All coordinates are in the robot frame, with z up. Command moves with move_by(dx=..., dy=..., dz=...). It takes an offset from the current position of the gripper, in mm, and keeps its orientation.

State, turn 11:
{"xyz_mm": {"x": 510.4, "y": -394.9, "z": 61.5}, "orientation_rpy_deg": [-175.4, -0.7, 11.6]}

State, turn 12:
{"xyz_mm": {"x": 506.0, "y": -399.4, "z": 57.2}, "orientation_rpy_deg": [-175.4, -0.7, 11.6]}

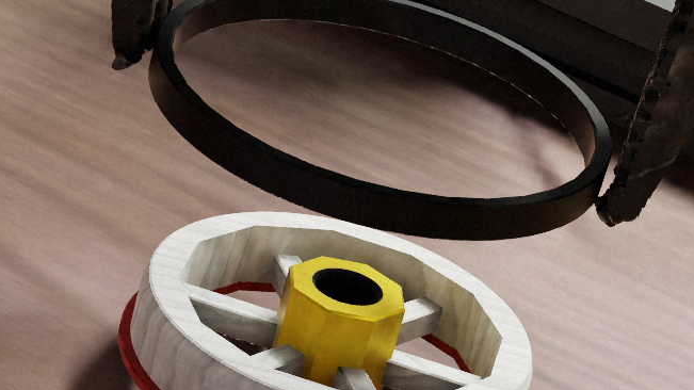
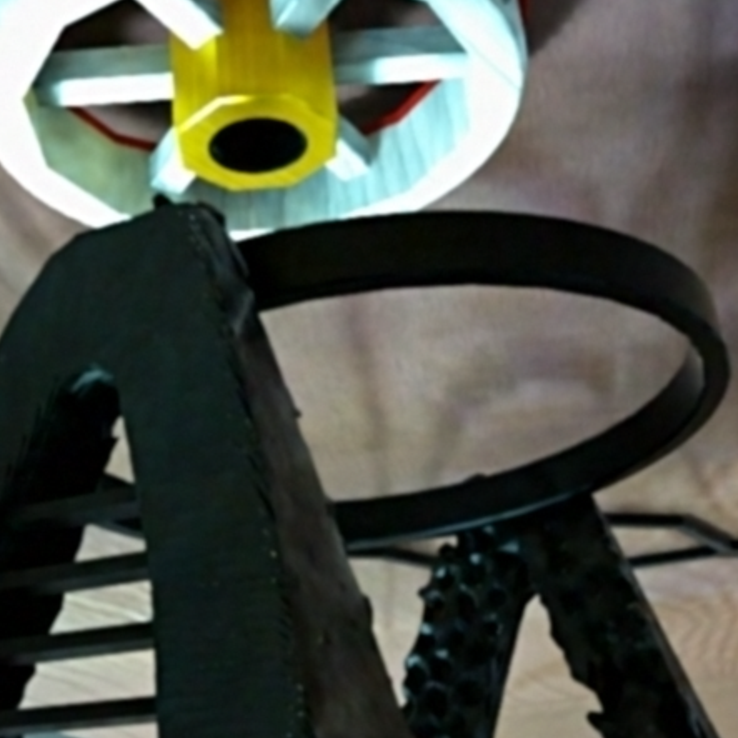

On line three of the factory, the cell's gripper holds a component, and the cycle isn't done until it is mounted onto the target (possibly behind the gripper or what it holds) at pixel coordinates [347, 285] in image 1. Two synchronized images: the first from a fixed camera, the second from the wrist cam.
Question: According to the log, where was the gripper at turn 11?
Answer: {"x": 510.4, "y": -394.9, "z": 61.5}
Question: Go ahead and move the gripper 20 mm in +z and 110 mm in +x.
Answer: move_by(dx=110.0, dy=0.0, dz=20.0)
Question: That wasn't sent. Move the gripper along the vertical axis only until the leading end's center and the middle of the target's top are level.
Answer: move_by(dx=0.0, dy=0.0, dz=-34.3)
